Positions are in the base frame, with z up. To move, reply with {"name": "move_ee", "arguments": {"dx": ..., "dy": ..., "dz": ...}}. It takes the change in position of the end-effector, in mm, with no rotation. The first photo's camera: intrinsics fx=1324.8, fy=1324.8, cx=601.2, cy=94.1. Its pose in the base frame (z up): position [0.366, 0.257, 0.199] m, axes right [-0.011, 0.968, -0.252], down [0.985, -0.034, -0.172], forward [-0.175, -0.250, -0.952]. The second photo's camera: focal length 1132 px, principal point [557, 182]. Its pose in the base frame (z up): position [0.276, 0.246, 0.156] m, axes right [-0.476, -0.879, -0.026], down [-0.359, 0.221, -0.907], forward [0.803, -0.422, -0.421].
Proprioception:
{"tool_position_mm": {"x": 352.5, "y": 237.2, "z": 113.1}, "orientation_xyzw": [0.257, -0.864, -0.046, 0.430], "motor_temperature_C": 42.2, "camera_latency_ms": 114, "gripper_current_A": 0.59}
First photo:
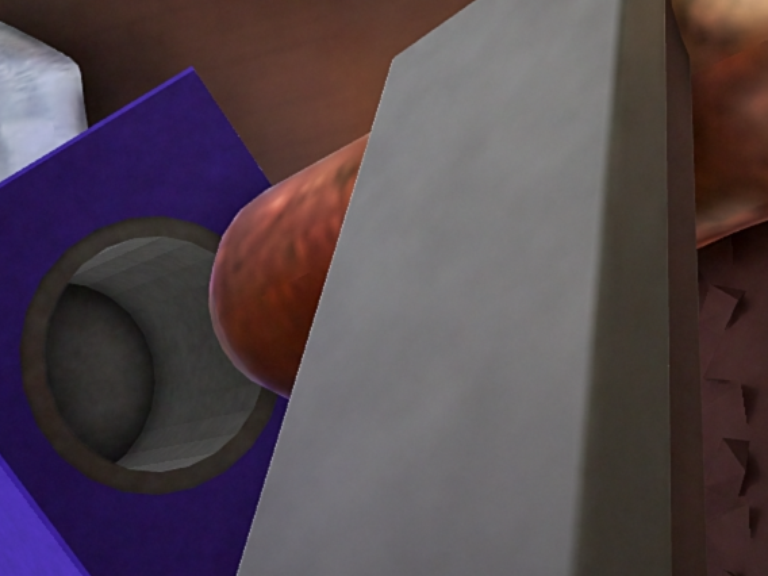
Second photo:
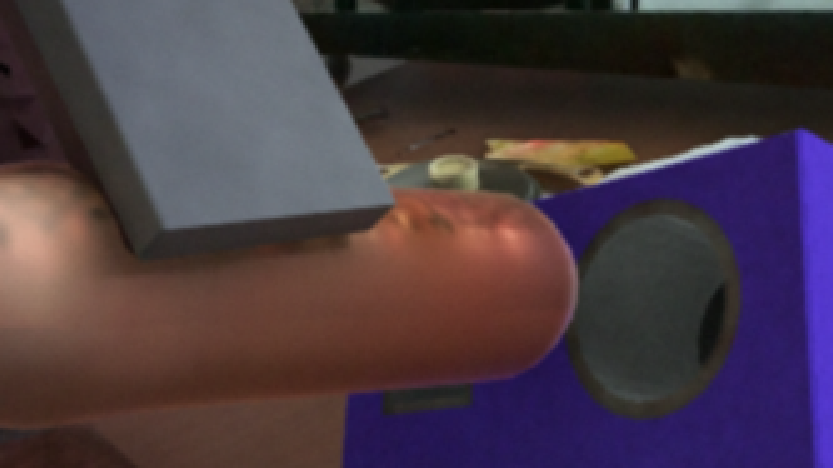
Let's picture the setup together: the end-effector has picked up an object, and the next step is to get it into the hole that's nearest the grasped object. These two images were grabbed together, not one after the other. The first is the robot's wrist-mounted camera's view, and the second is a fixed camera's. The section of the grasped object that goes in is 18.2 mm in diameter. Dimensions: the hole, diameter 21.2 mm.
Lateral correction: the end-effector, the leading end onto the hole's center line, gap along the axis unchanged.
{"name": "move_ee", "arguments": {"dx": 0.4, "dy": -0.4, "dz": 0.7}}
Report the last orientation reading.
[0.257, -0.864, -0.046, 0.430]
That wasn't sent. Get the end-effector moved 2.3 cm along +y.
{"name": "move_ee", "arguments": {"dx": 0.0, "dy": 23.0, "dz": 0.0}}
